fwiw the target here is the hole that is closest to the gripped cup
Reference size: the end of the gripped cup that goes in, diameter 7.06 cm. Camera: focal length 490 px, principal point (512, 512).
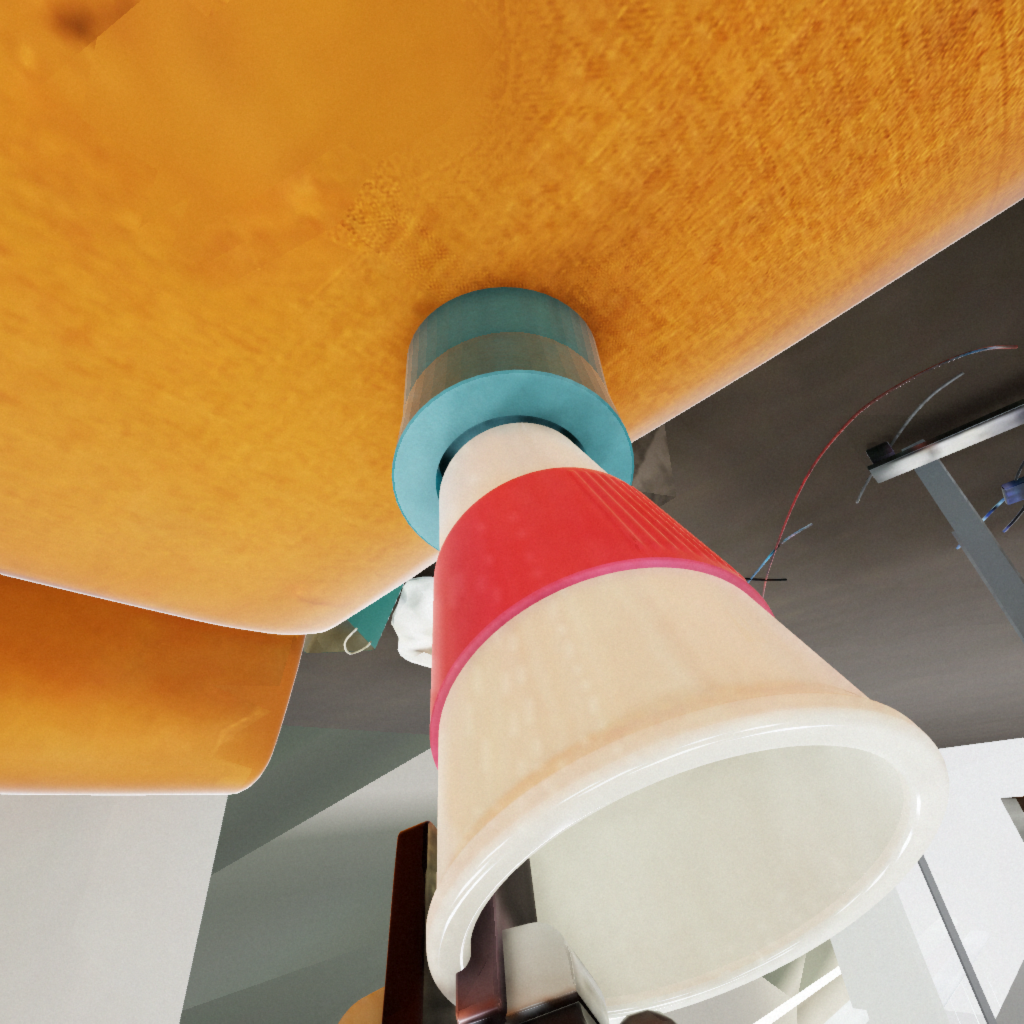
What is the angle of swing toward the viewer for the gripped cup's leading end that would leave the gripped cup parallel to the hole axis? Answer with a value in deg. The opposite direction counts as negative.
10

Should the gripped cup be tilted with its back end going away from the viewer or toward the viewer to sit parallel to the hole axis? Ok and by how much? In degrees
Away, 10°

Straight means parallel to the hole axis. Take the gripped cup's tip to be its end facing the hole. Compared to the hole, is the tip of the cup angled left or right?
Left.

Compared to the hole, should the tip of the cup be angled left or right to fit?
Right.
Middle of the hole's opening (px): (514, 485)
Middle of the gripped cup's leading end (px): (516, 496)
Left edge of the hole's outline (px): (437, 494)
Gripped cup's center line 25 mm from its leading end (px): (528, 523)
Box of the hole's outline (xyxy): [435, 415, 591, 542]
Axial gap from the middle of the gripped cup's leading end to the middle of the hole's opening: 8 mm
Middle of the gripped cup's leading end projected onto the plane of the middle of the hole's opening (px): (515, 485)
